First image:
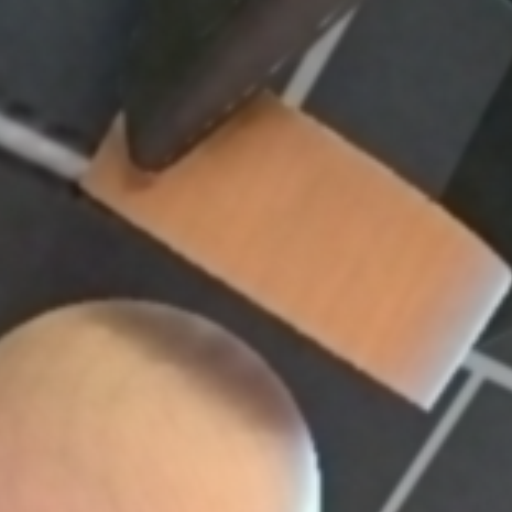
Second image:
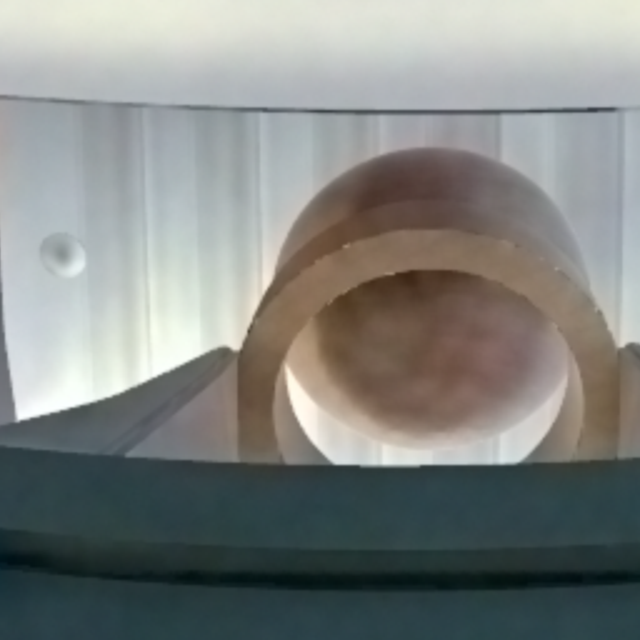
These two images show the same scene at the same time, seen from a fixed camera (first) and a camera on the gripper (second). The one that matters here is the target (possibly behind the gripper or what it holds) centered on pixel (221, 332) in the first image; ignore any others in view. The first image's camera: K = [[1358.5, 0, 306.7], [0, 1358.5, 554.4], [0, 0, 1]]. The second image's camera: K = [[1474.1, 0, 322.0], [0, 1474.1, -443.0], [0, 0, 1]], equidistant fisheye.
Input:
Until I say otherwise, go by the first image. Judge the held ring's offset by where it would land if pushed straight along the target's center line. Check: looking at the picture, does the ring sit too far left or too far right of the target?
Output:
Too far right
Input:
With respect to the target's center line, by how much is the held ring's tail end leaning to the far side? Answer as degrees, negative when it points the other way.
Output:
8
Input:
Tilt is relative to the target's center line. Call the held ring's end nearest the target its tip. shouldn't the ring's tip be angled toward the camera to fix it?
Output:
no
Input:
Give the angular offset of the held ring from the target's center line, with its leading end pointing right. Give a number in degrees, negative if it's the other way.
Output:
-1
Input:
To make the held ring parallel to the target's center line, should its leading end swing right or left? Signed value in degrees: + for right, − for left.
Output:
1
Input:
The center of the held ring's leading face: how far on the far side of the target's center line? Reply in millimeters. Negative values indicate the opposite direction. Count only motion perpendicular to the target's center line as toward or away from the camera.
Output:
1.3
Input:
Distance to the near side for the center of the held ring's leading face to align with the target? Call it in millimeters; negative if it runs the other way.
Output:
1.3
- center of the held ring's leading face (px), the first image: (256, 300)
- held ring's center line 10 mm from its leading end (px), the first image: (310, 214)
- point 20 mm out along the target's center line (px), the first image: (326, 155)
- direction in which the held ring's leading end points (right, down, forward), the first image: [-0.54, 0.83, 0.15]
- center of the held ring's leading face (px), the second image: (427, 369)
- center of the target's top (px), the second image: (415, 356)
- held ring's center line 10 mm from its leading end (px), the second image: (428, 396)
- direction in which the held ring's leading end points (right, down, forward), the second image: [0.06, 0.24, 0.97]
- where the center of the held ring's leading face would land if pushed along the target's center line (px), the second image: (430, 355)
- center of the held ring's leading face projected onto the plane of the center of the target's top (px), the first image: (234, 337)
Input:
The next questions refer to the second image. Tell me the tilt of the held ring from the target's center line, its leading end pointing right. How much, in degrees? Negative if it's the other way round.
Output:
-4
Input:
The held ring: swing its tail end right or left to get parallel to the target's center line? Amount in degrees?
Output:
4° left
